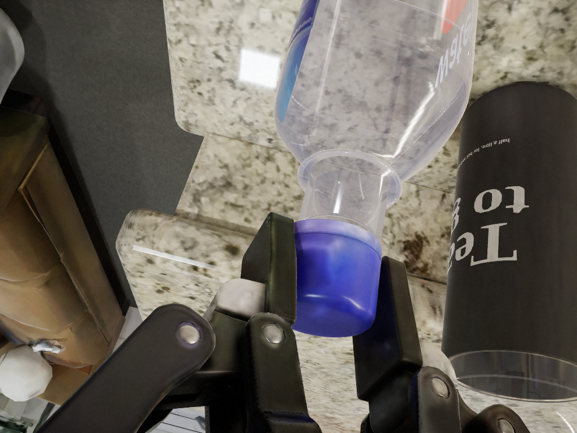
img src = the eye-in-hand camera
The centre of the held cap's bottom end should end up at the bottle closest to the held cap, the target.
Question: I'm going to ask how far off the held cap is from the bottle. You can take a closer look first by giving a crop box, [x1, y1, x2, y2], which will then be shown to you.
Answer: [280, 170, 440, 330]
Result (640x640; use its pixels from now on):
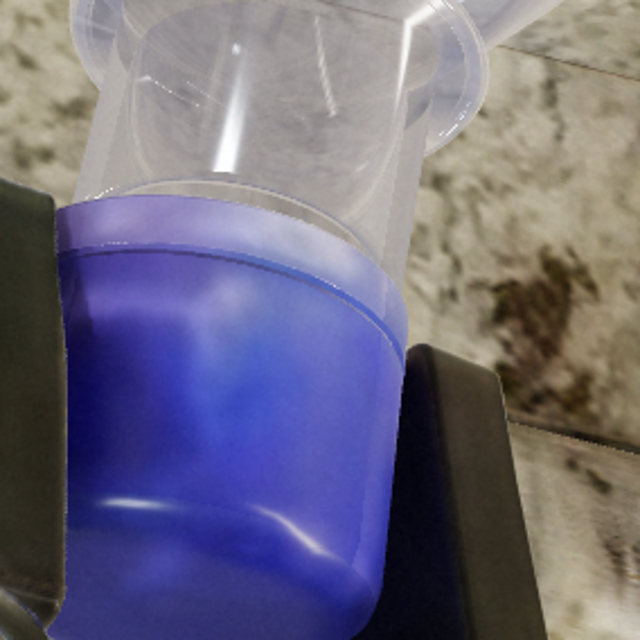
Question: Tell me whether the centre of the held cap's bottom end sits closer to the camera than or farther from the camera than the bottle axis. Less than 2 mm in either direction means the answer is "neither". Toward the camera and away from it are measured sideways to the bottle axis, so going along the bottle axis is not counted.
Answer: neither
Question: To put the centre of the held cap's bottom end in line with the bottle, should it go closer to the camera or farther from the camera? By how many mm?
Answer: Farther, 0.3 mm
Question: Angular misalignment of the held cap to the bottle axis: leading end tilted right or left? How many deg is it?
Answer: Left, 3.8°
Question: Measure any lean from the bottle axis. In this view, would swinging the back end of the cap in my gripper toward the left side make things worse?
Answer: No
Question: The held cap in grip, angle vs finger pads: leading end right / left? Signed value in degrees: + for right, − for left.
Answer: 0.0
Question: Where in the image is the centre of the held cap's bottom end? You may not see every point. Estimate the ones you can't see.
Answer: [197, 302]
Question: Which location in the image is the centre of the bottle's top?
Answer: [231, 264]
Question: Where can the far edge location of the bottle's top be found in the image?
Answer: [214, 341]
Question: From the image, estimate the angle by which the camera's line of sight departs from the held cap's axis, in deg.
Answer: 61.6°
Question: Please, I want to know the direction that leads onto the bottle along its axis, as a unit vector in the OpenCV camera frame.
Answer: [0.22, -0.83, 0.51]
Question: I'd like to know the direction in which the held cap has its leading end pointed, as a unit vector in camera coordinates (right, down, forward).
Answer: [0.16, -0.85, 0.51]
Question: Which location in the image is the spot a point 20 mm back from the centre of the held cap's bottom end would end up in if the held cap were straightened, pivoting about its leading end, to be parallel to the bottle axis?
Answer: [143, 553]
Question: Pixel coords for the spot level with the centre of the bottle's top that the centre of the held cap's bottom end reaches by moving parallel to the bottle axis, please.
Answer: [207, 257]
